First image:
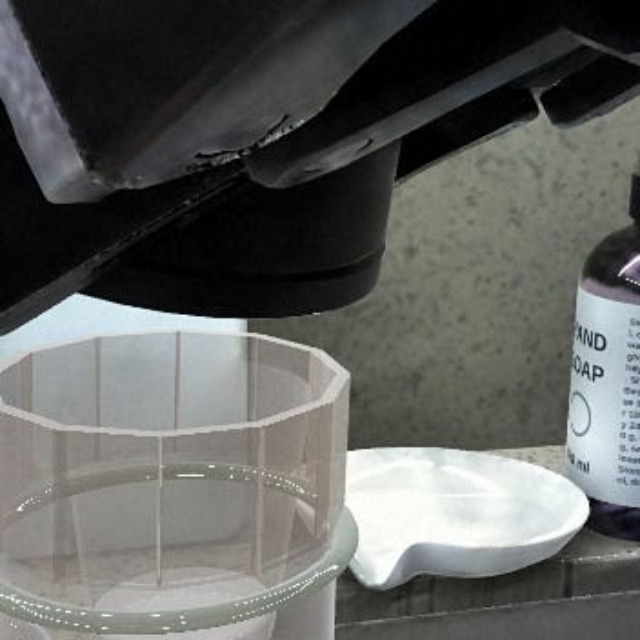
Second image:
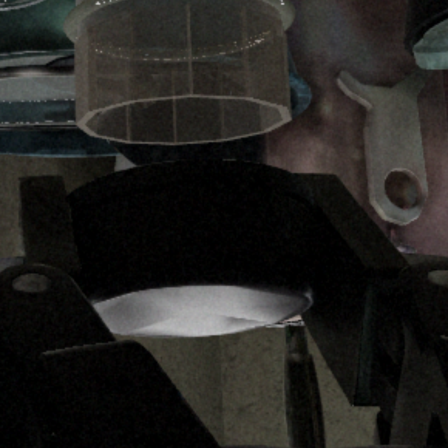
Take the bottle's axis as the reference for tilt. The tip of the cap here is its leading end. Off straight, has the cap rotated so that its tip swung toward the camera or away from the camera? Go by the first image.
Away from the camera
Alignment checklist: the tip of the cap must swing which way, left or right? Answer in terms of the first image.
right
